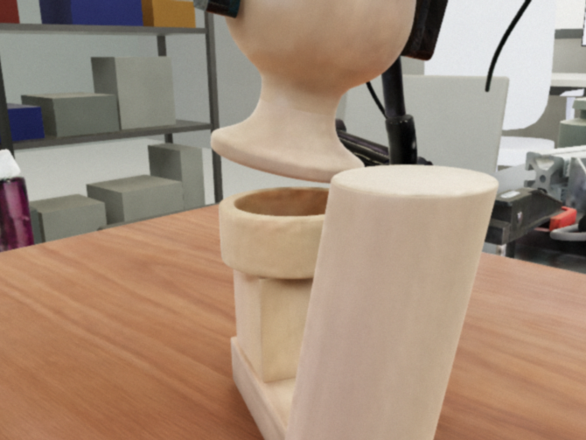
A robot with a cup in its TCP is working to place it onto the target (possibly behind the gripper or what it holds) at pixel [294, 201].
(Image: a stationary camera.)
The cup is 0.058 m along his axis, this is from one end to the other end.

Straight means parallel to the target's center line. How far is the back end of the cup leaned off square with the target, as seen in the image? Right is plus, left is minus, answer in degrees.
13°
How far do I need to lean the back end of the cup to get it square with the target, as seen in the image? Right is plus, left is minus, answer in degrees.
-13°
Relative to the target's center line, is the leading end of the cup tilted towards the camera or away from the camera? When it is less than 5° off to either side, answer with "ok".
ok
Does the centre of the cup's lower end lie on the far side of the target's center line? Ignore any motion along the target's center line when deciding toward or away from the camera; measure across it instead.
yes
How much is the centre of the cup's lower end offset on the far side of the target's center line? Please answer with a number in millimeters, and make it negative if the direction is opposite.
4
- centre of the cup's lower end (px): (286, 162)
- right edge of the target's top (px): (370, 200)
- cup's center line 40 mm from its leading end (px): (318, 8)
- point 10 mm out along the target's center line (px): (293, 164)
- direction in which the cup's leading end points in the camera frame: [-0.22, 0.93, 0.30]
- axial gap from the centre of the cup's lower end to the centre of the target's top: 10 mm
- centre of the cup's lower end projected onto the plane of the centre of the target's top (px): (287, 198)
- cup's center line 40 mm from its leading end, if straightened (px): (282, 4)
